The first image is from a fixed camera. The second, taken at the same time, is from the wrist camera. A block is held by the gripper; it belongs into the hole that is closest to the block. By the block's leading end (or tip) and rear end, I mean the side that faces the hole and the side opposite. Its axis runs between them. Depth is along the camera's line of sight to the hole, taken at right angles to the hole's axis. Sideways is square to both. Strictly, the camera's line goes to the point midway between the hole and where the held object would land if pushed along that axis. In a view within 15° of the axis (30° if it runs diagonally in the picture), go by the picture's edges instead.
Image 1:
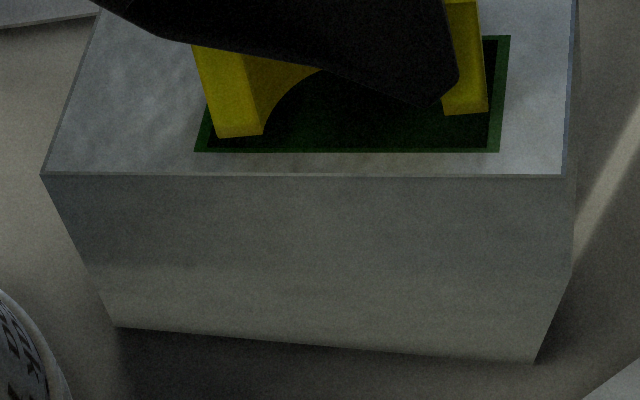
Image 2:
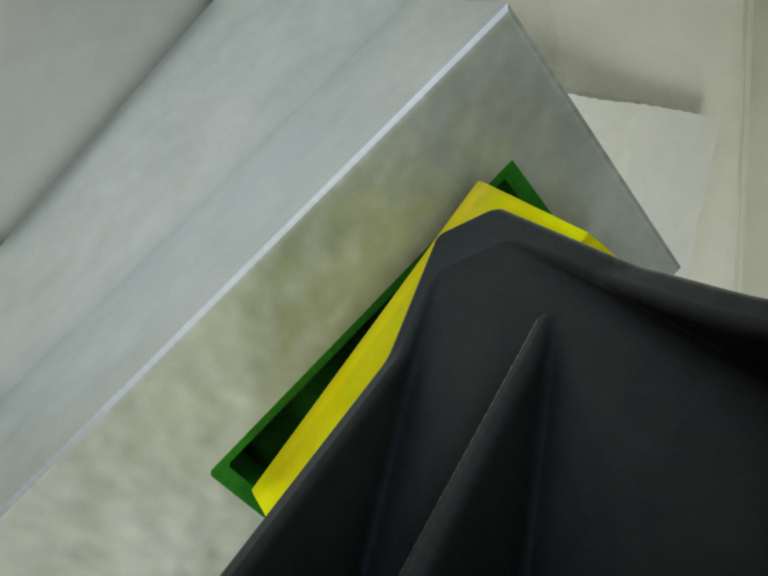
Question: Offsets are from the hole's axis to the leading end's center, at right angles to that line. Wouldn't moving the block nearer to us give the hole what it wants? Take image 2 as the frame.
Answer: No
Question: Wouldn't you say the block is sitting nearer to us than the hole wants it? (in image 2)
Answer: Yes
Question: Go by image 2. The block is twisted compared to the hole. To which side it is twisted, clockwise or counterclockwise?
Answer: Counterclockwise
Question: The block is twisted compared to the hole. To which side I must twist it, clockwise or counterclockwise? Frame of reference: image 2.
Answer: Clockwise
